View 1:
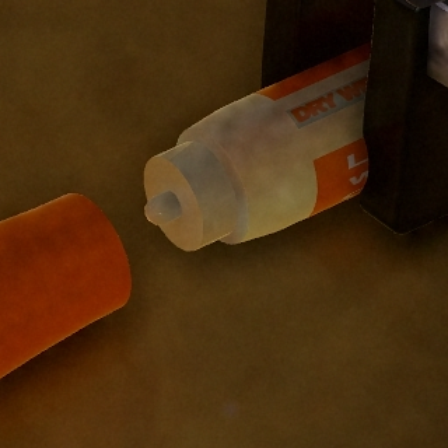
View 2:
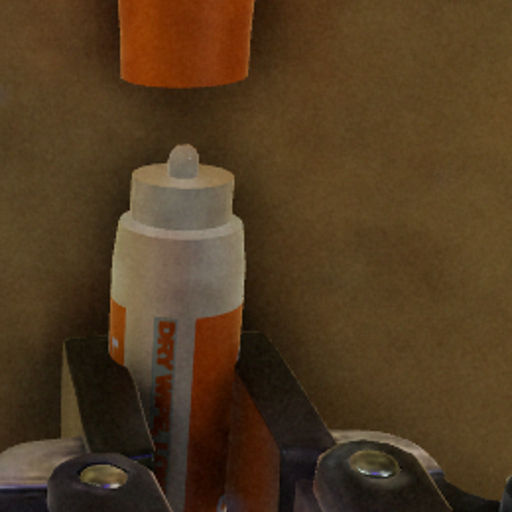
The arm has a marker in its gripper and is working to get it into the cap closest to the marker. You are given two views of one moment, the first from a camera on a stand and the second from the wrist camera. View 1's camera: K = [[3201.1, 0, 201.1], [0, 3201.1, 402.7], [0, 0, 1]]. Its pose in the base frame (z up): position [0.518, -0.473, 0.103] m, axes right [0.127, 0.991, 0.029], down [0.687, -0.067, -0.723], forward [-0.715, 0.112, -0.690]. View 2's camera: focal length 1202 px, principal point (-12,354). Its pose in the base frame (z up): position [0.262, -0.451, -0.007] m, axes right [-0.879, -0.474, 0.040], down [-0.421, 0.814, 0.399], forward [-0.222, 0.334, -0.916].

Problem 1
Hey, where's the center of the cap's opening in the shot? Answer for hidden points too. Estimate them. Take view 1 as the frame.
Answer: (93,251)
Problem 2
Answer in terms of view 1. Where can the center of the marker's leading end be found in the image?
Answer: (147,215)
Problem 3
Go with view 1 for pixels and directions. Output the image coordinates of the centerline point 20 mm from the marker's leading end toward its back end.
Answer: (276,157)
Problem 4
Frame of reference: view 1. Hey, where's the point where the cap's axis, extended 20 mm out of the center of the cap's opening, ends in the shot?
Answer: (221,190)
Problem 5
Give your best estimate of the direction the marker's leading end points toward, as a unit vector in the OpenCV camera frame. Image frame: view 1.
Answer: [-0.81, 0.39, -0.44]
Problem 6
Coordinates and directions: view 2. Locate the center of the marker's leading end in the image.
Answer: (184,144)
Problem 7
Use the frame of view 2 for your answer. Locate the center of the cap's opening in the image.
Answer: (184,75)
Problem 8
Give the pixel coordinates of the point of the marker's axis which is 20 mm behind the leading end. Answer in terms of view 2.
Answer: (176,295)
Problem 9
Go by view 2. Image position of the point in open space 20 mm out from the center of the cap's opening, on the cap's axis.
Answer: (180,230)
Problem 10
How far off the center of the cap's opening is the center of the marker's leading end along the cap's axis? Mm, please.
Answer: 8 mm
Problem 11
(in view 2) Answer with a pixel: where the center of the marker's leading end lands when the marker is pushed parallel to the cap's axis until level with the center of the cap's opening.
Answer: (186,77)
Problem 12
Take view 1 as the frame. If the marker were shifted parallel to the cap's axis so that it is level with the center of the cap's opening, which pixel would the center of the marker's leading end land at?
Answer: (93,241)
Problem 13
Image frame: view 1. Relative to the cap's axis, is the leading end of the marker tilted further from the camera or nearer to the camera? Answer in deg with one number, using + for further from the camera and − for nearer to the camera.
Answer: 1.6
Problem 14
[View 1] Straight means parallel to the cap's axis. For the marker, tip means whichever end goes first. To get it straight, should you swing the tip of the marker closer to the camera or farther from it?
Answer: closer
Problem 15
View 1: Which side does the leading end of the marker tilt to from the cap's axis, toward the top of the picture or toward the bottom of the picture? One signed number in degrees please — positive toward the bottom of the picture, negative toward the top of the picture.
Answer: -1.1
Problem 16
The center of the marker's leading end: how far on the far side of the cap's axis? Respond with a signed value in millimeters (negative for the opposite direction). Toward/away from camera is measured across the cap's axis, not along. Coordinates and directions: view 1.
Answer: -1
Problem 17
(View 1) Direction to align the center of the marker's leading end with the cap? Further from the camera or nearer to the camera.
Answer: Further
